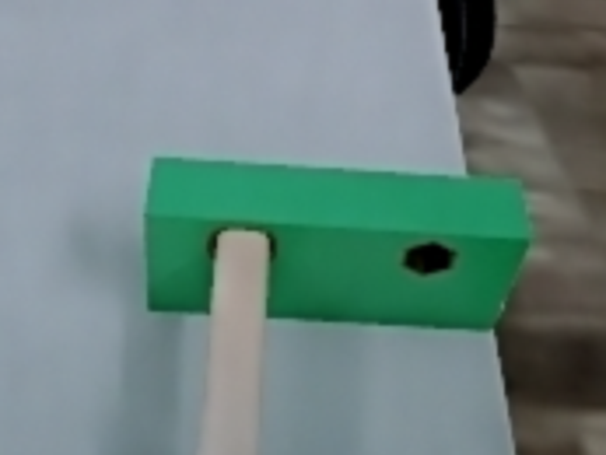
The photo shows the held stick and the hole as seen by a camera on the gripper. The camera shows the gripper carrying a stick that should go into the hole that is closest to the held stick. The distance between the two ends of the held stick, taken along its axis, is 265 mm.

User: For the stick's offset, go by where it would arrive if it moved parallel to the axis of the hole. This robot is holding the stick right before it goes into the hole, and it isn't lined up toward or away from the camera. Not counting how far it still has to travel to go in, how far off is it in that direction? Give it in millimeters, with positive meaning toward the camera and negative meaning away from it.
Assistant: +2 mm
